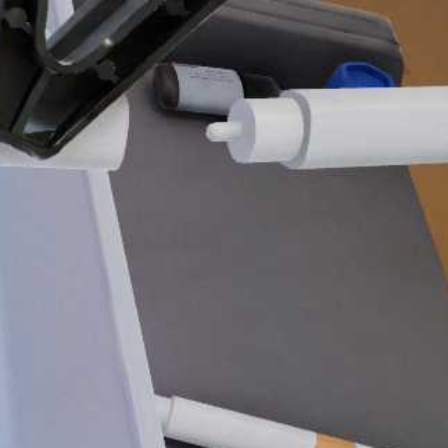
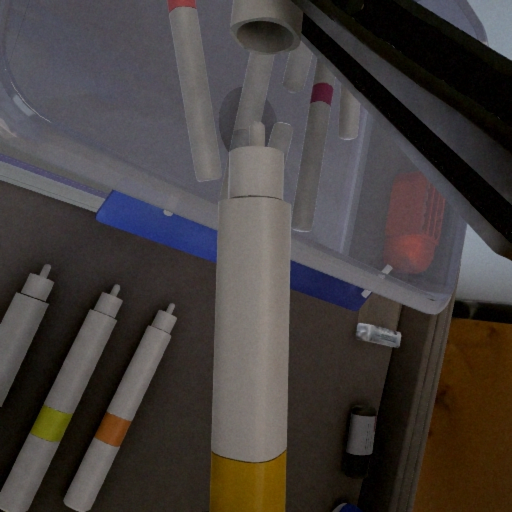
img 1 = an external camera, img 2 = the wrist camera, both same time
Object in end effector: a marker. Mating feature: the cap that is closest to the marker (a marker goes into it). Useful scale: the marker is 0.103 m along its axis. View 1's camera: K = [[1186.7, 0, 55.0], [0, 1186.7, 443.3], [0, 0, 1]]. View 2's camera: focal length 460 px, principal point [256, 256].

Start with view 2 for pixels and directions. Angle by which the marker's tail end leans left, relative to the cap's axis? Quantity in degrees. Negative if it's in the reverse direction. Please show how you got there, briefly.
Leading end at [257, 121]
50 mm back along its center line: [250, 390]
If it were straight, that would be at [229, 388]
The difference has a component of 21.6 px right
At about 5.48 px/mm, that's 21.6 / 5.48 = 3.9 mm
Its tail end leans asin(3.9 / 50) = 4° that way, so its leading end points left
Final answer: -4

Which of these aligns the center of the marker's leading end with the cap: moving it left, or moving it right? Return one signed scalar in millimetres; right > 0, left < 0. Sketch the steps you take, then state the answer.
Leading end at [257, 121], cap at [265, 37]
Gap along the axis ≈ 16.5 mm
Pushed straight in, it lands at [266, 37]
Its miss has a component of 1.0 px right
Scale that way ≈ 5.23 px/mm
Offset = 1.0 / 5.23 = 0.2 mm
Final answer: -0.2
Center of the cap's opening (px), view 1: [113, 128]
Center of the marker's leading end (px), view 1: [207, 132]
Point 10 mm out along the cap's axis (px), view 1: [170, 131]
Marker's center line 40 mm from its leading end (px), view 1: [412, 125]
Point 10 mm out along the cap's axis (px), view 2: [259, 88]
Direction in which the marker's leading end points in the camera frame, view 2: [0.02, -1.00, 0.06]
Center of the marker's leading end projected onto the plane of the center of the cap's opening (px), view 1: [113, 127]

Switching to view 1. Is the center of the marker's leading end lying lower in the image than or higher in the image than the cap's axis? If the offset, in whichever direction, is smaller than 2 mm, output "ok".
ok
